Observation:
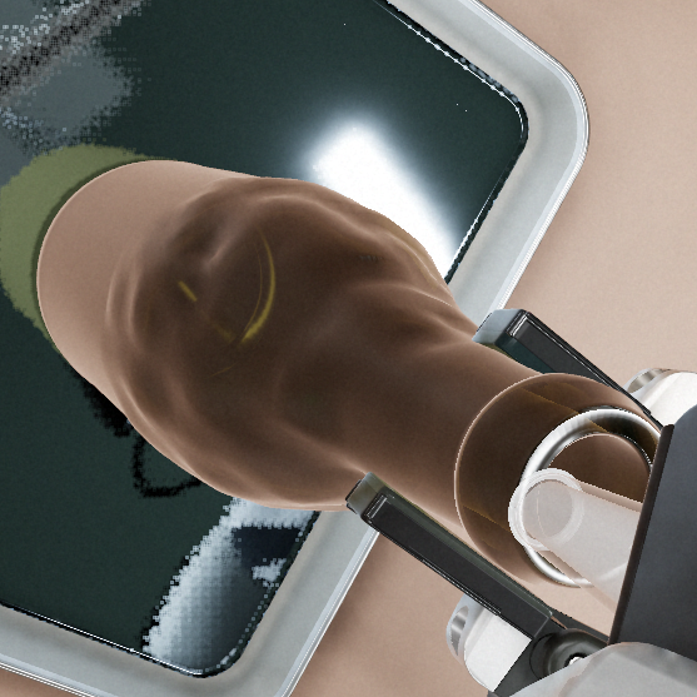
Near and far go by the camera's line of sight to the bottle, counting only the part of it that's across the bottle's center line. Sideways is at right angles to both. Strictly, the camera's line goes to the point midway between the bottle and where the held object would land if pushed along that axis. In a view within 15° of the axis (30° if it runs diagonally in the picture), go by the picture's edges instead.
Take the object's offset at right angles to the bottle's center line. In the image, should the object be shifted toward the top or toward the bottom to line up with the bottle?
Toward the top
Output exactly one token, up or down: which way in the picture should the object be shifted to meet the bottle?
up
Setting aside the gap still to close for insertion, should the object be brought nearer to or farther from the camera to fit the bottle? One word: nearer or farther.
farther
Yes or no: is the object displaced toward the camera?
Yes
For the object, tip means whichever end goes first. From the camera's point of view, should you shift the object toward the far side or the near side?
The far side
